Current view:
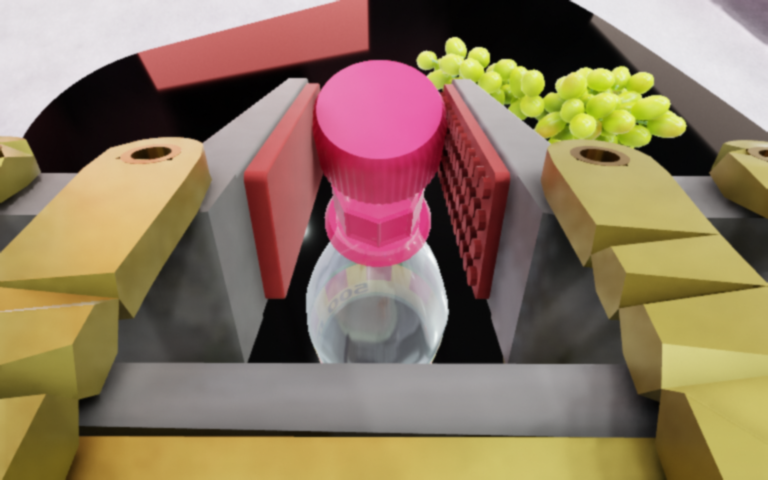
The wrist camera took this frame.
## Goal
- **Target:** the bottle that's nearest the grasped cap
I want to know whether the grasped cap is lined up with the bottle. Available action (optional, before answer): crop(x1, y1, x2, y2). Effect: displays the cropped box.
crop(260, 50, 500, 290)
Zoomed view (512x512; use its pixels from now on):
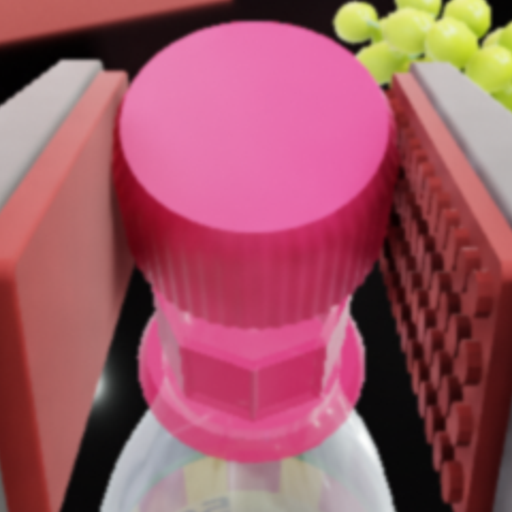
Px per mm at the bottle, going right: 8.0
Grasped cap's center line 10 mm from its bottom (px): (254, 159)
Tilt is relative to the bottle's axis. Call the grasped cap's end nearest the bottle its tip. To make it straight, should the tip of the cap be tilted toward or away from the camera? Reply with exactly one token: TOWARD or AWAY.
TOWARD
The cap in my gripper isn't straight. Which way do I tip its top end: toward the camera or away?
Away from the camera.
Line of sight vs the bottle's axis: 38°
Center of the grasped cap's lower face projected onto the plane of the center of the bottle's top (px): (254, 271)
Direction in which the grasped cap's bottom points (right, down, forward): [0.00, 0.41, 0.91]
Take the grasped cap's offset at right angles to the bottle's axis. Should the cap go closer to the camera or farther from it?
Closer
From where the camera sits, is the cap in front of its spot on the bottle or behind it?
behind
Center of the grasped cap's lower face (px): (255, 215)
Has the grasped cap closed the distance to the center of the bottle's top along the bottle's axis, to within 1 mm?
No
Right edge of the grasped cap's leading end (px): (386, 216)
